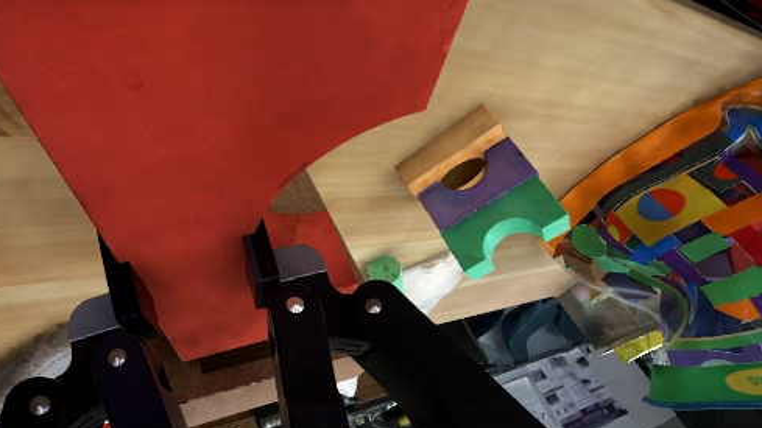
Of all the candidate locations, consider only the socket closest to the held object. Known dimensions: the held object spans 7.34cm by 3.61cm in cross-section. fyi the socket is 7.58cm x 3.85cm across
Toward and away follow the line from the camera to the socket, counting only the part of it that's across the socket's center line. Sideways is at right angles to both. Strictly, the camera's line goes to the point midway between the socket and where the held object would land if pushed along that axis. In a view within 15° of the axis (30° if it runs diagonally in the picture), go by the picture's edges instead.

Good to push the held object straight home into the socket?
No. Tilt the held object's rear end 12 degrees to the right and 11 degrees away from the viewer, pivoting on its leading end. Roll it 4 degrees anticlockwise, as seen from its rear end. Shift the held object 8.1 mm to the right and 4.3 mm away from the viewer. Then push it straight in.
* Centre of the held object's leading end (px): (255, 304)
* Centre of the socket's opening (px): (267, 318)
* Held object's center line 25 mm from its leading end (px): (252, 278)
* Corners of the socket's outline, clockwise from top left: (180, 298), (318, 273), (348, 337), (202, 374)
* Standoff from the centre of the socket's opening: 13.1 mm
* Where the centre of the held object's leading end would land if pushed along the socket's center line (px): (248, 317)
